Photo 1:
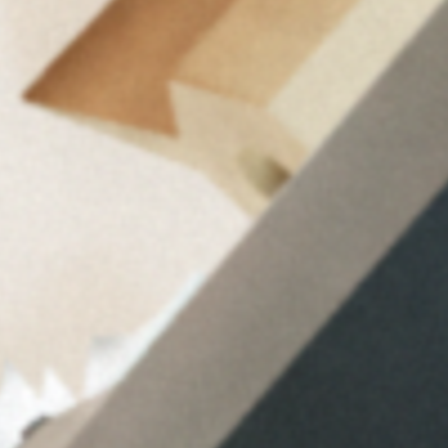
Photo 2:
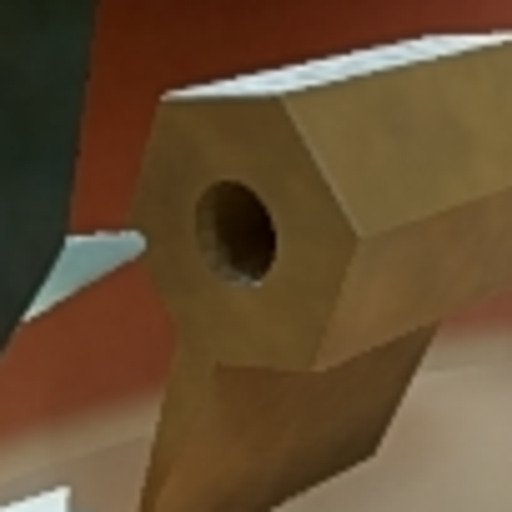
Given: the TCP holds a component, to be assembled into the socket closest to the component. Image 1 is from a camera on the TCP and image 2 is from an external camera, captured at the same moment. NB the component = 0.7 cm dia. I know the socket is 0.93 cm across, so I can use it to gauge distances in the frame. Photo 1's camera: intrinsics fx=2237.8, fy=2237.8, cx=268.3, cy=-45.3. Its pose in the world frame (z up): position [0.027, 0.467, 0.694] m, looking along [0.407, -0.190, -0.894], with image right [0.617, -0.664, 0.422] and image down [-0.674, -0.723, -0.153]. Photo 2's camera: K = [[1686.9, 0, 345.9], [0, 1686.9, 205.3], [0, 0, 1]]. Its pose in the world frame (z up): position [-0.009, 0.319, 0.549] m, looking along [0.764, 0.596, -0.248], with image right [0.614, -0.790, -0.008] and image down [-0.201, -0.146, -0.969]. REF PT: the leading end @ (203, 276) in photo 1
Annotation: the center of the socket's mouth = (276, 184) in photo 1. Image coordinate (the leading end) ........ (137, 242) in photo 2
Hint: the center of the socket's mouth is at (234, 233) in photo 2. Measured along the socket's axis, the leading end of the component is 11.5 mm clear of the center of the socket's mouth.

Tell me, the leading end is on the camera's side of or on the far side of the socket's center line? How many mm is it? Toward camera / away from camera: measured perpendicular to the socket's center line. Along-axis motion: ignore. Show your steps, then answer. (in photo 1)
Photo 1: leading end at (203, 276), socket at (276, 184)
Photo 2: leading end at (137, 242), socket at (234, 233)
Let g be the gap along the axis, d the offset away from photo 1's camera, and s the offset to the right in photo 1
s ≈ 0.4 mm
In photo 1 it looks 10.2 mm out along the axis: 0.94 g + 0.34 d = 10.2
In photo 2 it looks -1.7 mm across the axis (down is positive): 0.99 d + 0.1 s = -1.7
Solving: g = 11.5 mm, d = -1.8 mm
Final answer: Camera's side, 1.8 mm
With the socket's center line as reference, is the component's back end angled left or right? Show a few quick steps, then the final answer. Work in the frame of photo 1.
Leading end at (203, 276)
10 mm back along its center line: (146, 373)
If it were straight, that would be at (129, 361)
The difference has a component of 20.7 px right
At about 11.72 px/mm, that's 20.7 / 11.72 = 1.8 mm
Its back end leans asin(1.8 / 10) = 10° that way, so its leading end points left
Final answer: Right
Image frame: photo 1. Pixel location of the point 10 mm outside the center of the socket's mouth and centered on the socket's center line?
(206, 265)
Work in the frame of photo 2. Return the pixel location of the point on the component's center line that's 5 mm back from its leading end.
(100, 254)
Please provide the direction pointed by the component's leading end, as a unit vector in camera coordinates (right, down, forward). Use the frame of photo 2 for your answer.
[0.47, -0.16, 0.87]
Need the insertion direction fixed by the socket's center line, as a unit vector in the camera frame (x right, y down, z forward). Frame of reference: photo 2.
[0.61, -0.20, 0.76]
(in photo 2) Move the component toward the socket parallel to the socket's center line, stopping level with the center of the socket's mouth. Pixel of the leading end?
(232, 213)
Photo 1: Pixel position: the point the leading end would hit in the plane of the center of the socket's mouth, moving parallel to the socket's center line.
(283, 182)
